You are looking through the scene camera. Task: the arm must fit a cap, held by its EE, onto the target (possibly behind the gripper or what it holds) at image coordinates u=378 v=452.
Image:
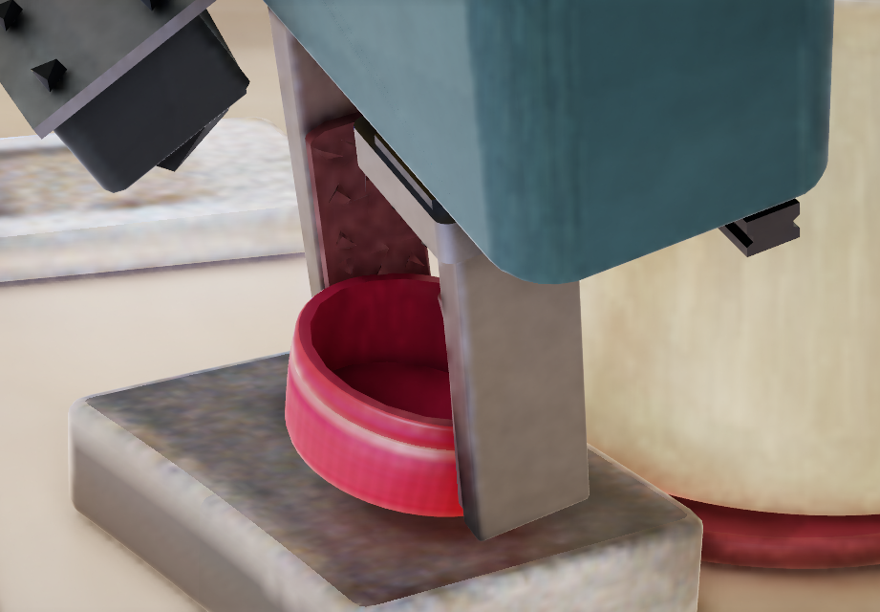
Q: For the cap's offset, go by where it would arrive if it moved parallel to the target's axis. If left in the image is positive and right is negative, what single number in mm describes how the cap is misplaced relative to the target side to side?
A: -5 mm
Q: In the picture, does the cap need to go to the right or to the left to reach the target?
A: It needs to go to the left.
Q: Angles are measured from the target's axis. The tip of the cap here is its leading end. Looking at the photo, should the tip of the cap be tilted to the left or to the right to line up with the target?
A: To the right.
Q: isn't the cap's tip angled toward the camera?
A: no
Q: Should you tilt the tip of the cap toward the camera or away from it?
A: toward
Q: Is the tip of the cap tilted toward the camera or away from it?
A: away
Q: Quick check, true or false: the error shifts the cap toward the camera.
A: True
